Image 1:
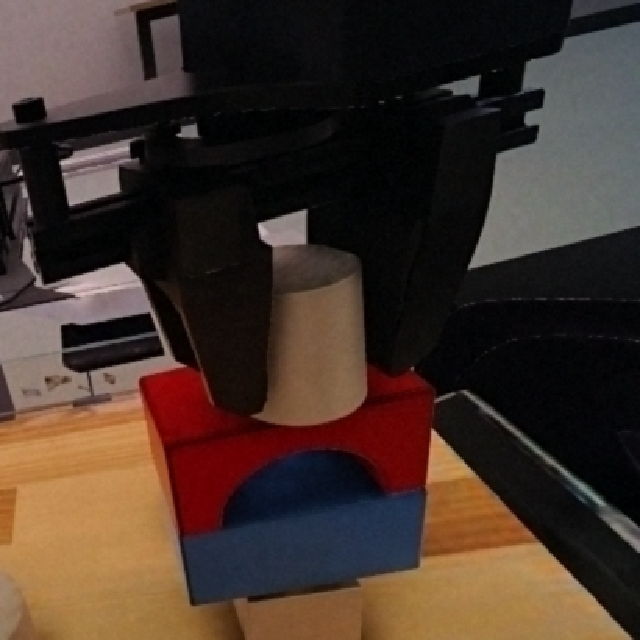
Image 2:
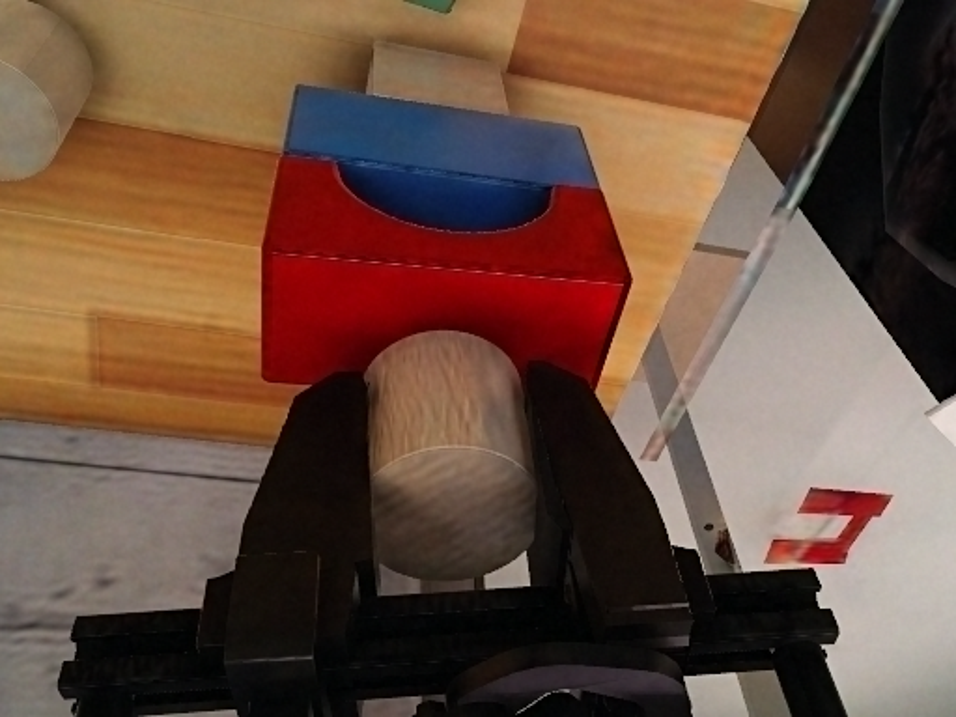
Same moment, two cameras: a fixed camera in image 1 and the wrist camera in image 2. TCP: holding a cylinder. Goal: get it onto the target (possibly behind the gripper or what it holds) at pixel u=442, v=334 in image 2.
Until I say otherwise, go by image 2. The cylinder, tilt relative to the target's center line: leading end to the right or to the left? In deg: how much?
left, 0.4 degrees

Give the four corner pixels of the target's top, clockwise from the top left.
(260, 246), (636, 280), (592, 407), (259, 385)

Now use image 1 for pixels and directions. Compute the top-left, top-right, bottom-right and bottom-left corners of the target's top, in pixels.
(137, 375), (360, 324), (439, 387), (164, 447)

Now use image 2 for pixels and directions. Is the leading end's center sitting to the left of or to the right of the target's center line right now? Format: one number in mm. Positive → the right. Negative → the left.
-1.0

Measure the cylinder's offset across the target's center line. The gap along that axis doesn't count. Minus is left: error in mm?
-1.0 mm

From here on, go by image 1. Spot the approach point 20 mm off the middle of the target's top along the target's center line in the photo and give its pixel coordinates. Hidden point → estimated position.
(267, 309)

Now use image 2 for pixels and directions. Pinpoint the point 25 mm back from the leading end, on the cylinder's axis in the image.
(448, 498)

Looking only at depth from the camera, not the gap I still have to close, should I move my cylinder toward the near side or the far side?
Toward the near side.

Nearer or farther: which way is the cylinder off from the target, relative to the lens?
Farther

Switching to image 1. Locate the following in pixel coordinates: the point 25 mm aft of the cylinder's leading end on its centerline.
(283, 286)

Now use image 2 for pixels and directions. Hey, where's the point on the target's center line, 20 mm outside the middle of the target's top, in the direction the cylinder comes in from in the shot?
(448, 418)

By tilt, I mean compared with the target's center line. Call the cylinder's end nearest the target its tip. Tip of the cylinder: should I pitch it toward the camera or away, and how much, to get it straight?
Toward, 5.5°

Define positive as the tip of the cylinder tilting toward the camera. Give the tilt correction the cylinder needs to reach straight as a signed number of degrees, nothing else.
5.5

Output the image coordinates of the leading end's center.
(440, 395)

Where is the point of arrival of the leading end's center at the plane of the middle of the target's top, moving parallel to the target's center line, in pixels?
(439, 379)

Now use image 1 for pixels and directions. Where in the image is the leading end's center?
(294, 389)

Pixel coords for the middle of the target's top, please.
(271, 380)

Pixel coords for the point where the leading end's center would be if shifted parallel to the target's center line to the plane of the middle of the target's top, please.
(294, 404)
